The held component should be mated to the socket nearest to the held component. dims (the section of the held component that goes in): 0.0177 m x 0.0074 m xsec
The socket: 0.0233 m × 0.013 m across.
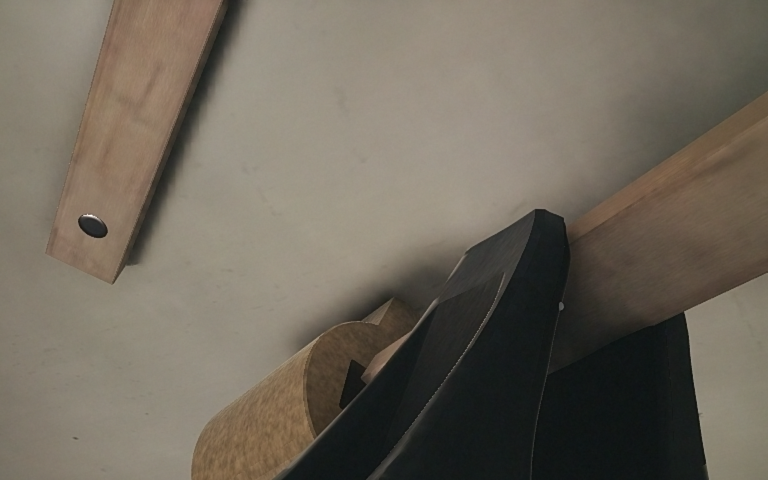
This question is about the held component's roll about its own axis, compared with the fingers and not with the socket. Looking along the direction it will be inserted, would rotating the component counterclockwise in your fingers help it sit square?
Yes

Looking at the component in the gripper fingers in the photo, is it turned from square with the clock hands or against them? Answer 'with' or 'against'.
with
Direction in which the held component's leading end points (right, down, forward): [-0.50, 0.45, 0.74]

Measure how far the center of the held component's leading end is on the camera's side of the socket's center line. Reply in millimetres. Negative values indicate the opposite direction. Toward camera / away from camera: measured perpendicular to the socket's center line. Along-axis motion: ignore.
-1
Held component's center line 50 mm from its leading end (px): (561,301)

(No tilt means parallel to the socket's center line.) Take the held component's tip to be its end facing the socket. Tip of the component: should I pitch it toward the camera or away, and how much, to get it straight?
Toward, 12°
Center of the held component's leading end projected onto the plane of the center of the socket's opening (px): (384,402)
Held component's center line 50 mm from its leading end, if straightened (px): (588,279)
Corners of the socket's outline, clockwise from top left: (351,358), (431,412), (423,462), (338,407)

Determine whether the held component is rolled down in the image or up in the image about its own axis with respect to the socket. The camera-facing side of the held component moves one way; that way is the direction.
Up
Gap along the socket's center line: 5 mm
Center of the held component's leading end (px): (398,393)
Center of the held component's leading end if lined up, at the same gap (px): (401,401)
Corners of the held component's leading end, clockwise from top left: (375,354), (436,408), (421,434), (359,378)
